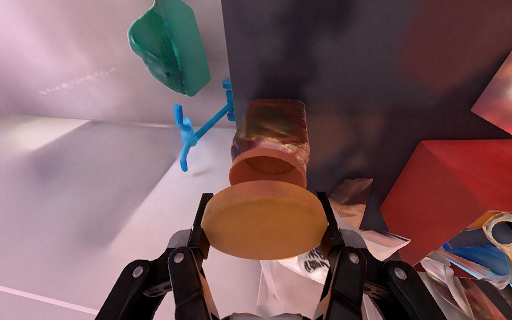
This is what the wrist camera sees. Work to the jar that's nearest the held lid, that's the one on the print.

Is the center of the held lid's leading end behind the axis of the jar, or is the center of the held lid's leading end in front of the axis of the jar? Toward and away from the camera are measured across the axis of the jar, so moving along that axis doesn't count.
in front

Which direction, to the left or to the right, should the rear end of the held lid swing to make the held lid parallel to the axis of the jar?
left

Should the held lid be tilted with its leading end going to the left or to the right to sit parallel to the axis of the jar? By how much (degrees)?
9° right

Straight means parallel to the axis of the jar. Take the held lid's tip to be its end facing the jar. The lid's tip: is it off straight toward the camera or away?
Away, by 2°.

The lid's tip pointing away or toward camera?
away

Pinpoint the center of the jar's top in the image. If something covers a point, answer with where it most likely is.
(266, 184)

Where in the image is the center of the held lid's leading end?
(263, 220)

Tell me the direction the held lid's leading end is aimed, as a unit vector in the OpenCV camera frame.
[0.01, -0.64, 0.77]

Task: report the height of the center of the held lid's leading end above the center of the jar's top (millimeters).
46.5

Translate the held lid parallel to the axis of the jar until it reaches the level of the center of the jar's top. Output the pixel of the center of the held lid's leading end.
(270, 171)
